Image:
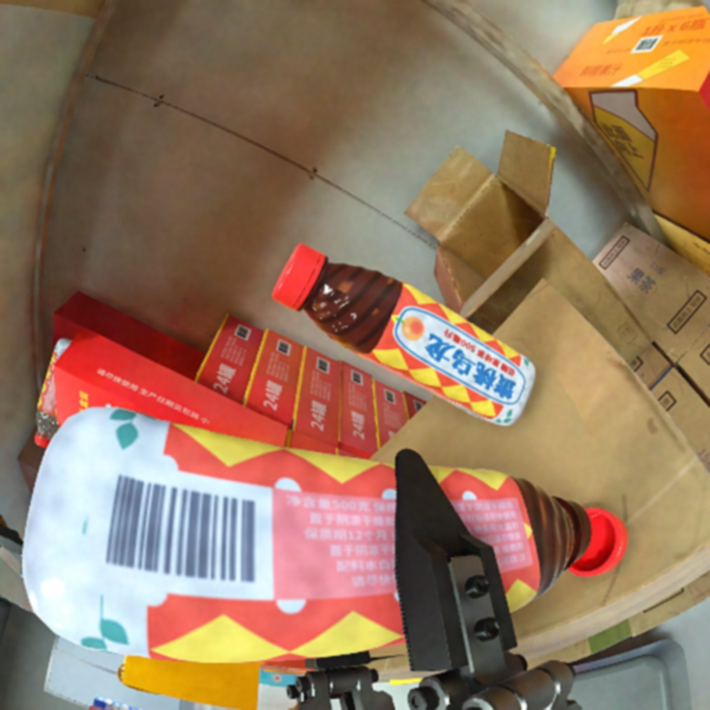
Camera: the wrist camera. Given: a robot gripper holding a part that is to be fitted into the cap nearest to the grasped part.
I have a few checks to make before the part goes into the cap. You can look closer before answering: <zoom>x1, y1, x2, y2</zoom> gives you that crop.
<zoom>290, 330, 650, 690</zoom>
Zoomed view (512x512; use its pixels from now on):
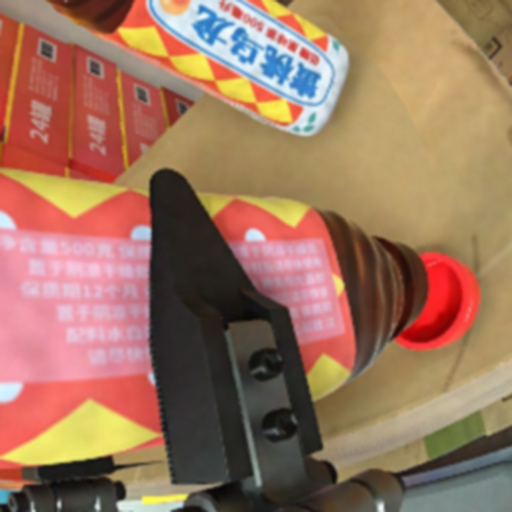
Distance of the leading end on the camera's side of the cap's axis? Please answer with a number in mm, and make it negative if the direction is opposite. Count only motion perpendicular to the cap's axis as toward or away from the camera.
-0.7
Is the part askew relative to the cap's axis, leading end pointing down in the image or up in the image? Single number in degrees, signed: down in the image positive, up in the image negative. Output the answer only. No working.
-12
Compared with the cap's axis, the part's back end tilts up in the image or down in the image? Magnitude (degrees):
12 degrees down
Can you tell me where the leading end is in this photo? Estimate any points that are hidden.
(387, 287)
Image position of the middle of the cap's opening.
(423, 300)
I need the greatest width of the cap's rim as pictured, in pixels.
87
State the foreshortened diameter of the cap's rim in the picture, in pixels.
72
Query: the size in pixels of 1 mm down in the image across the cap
2.5
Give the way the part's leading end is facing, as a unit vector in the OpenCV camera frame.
[0.89, 0.22, 0.39]
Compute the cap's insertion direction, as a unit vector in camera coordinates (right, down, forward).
[0.85, 0.42, 0.33]
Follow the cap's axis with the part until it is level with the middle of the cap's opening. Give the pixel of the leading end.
(424, 293)
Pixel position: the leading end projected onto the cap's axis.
(387, 295)
